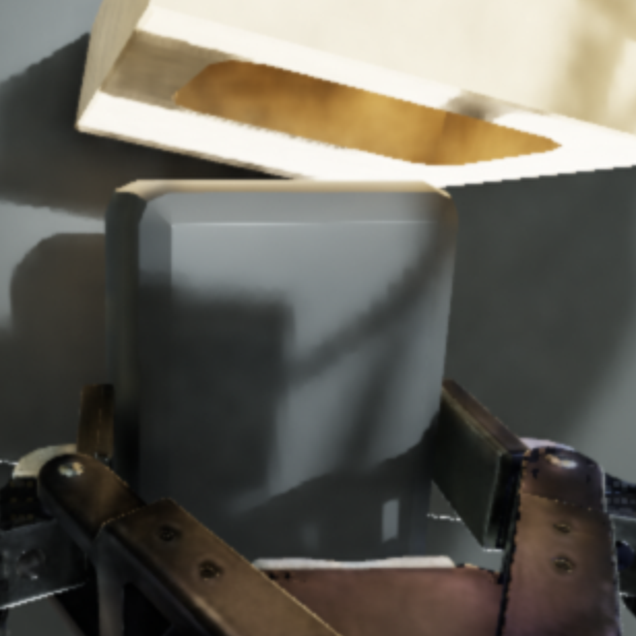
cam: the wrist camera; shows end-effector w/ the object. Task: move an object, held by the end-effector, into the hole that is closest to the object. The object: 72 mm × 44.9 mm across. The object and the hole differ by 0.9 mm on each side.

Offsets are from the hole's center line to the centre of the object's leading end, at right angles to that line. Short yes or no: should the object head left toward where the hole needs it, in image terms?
No
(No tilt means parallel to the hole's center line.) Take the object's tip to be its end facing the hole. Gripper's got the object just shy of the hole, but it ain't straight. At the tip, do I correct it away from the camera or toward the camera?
Away
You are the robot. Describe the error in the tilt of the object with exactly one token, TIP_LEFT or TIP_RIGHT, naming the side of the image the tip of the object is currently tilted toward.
TIP_LEFT
